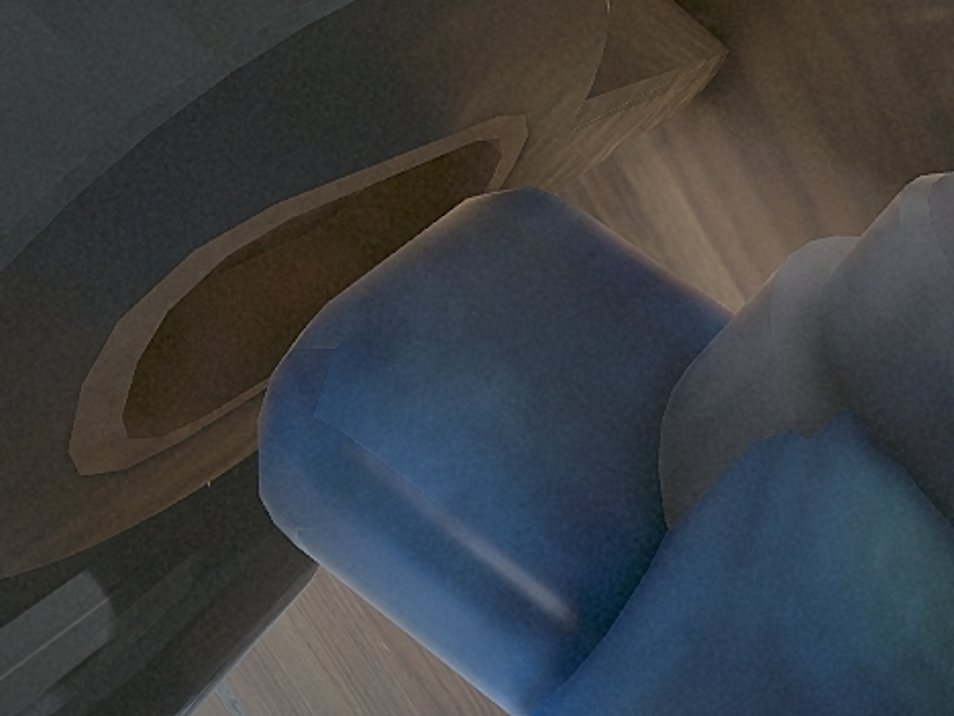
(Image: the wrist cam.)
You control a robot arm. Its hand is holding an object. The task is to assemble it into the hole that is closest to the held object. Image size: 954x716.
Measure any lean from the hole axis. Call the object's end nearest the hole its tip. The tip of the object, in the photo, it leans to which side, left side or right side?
left
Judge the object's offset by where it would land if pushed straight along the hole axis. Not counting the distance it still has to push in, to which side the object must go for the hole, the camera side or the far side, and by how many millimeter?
To the far side, 3 mm.
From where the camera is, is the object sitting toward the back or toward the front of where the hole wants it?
front
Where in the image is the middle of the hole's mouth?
(342, 277)
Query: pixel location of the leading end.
(371, 294)
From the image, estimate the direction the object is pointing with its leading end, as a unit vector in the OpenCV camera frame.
[-0.82, -0.56, 0.12]
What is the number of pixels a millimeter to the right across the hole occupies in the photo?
12.0
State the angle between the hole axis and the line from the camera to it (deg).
71.9
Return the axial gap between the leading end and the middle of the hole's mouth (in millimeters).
4
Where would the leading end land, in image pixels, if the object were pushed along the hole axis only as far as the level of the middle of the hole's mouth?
(341, 263)
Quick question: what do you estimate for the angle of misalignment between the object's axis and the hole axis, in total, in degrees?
9.4
